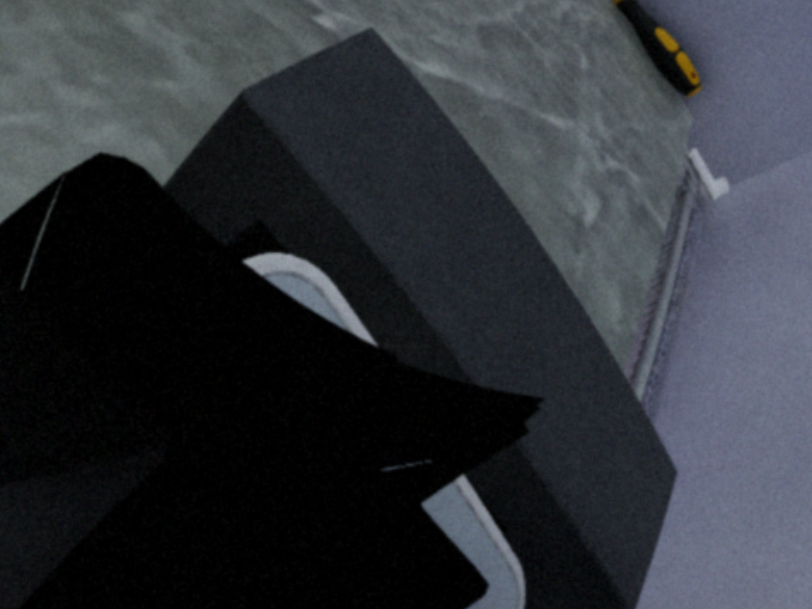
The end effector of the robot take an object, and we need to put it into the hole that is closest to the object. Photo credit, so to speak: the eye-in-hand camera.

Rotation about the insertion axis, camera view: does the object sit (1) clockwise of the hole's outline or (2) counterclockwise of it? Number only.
1
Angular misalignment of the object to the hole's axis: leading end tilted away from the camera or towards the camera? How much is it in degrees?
7° towards
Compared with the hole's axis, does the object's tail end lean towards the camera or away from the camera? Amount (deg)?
7° away
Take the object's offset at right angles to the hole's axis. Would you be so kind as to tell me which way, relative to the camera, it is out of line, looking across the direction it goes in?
Toward the camera
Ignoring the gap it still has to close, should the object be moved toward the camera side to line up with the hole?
No
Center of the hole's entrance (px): [348, 401]
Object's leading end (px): [383, 439]
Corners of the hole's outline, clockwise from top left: [187, 274], [253, 212], [508, 532], [416, 543]
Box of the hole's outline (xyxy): [187, 212, 508, 543]
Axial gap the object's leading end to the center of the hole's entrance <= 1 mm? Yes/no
No
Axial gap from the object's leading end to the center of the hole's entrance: 15.4 mm
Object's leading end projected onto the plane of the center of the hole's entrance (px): [430, 373]
